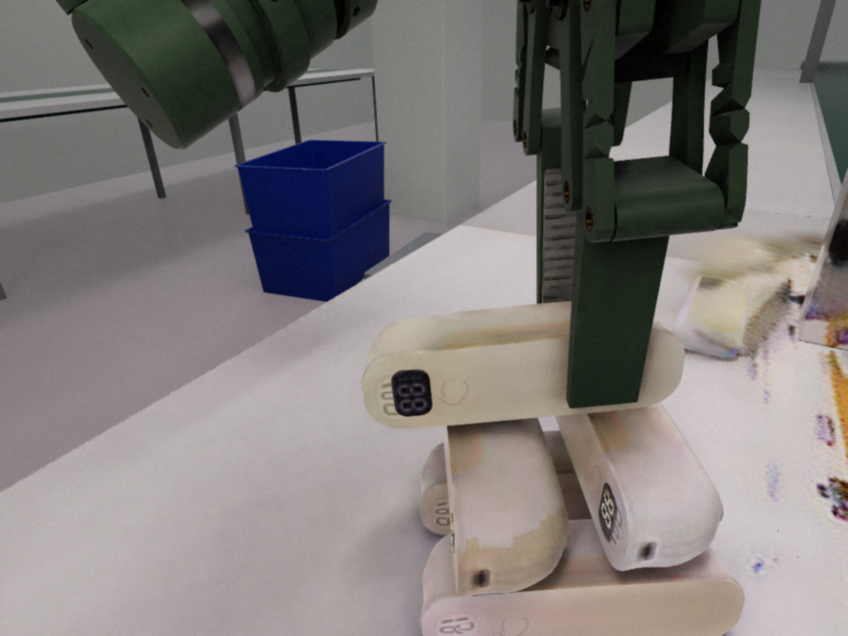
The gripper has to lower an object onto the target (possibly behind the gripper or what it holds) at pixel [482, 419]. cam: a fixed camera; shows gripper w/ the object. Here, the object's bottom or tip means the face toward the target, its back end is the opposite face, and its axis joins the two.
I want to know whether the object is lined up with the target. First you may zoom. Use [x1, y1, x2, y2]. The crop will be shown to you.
[300, 196, 740, 636]
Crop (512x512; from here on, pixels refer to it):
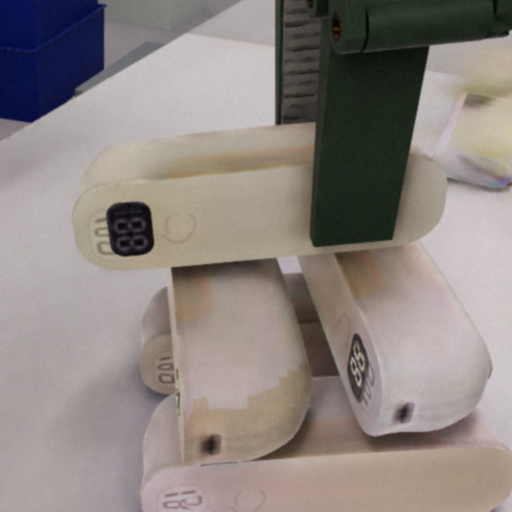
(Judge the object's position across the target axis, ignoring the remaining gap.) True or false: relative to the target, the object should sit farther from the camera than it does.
False
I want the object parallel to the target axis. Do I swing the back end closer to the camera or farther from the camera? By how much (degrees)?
farther, 1°
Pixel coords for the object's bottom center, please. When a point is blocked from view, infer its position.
[250, 234]
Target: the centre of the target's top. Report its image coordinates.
[212, 260]
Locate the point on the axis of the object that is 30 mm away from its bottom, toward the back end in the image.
[249, 155]
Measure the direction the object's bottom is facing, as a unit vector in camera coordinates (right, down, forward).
[0.09, 0.88, 0.46]
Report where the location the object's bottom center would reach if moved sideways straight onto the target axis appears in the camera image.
[213, 242]
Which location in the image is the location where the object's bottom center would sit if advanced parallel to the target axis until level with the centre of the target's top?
[249, 251]
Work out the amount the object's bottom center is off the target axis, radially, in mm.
13.4 mm
